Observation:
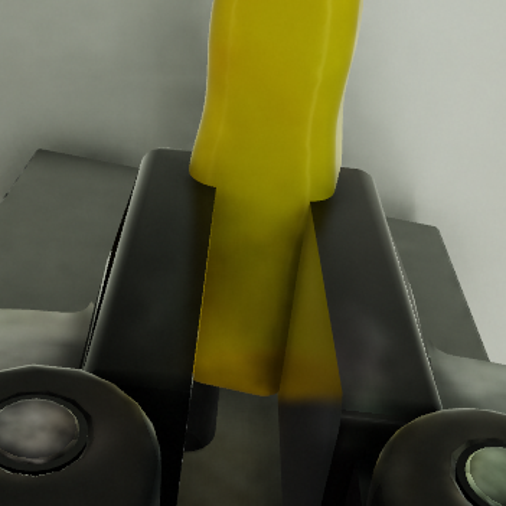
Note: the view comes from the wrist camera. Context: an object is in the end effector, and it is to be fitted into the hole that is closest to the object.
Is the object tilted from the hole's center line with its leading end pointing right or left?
right
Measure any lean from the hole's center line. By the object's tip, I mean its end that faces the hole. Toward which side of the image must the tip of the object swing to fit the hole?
Left
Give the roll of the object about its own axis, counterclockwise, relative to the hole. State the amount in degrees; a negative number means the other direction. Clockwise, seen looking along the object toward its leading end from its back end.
-9
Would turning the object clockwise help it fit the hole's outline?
No.
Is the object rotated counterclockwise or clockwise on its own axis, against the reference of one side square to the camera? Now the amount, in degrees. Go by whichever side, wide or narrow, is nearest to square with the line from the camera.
clockwise, 6°
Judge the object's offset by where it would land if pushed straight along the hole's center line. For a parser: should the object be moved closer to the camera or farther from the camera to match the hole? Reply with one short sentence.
It should be moved closer to the camera.
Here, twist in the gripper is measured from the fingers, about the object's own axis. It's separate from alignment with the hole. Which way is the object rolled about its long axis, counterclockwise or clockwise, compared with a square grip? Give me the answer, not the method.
clockwise
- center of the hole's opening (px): (143, 393)
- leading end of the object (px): (237, 367)
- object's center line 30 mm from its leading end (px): (279, 84)
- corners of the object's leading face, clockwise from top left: (199, 329), (296, 349), (281, 410), (173, 386)
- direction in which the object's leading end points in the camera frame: [-0.11, 0.88, 0.47]
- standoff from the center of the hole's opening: 5.0 mm
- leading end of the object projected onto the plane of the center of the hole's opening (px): (228, 405)
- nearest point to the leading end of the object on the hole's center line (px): (150, 354)
